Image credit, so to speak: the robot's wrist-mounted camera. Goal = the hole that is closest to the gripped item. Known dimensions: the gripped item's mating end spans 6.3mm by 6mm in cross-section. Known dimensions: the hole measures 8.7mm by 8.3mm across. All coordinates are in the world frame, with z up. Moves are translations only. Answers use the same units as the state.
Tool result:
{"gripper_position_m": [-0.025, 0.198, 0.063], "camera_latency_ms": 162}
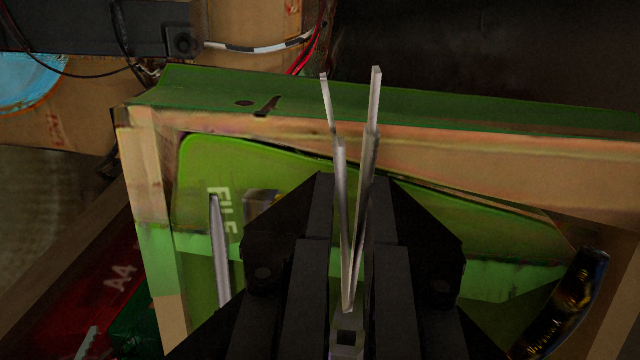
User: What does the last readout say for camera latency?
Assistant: 162 ms
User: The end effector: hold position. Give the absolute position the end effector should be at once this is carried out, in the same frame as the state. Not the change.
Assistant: [-0.025, 0.198, 0.063]
